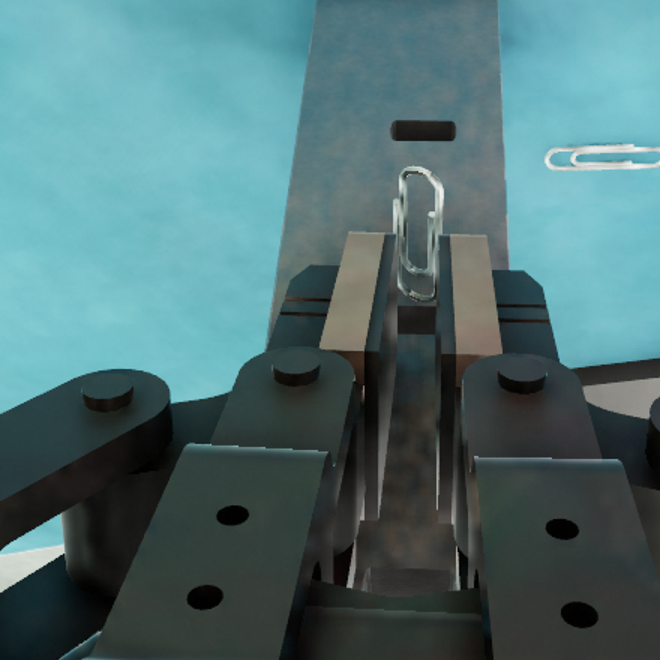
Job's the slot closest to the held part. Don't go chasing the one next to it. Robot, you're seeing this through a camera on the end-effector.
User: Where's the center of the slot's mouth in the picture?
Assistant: (417, 320)

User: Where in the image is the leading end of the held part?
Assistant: (417, 299)

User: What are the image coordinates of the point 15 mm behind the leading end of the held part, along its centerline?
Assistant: (417, 233)

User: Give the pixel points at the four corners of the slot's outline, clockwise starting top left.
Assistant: (379, 305), (456, 306), (456, 335), (377, 333)

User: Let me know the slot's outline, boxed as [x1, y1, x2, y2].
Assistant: [377, 305, 456, 335]

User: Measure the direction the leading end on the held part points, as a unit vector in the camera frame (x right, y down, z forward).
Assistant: [0.03, 0.70, 0.72]

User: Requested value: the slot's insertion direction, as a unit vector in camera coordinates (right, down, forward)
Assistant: [0.04, 0.70, 0.71]

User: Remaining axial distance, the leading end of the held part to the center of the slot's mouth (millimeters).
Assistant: 2.2 mm

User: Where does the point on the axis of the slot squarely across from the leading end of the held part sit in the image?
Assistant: (417, 311)

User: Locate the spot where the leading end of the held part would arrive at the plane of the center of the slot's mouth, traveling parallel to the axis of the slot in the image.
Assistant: (417, 308)

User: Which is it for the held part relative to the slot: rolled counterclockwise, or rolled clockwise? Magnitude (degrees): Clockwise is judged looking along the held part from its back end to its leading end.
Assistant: 24° clockwise

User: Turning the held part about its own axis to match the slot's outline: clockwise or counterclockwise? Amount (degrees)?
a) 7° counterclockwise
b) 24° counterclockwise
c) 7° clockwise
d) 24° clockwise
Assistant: b

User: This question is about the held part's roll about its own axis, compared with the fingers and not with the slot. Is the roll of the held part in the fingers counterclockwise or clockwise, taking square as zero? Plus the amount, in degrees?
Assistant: 24° clockwise

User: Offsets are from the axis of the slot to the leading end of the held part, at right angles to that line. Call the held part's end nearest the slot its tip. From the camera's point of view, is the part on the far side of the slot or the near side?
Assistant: The far side

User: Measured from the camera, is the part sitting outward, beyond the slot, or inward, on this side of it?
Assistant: Outward
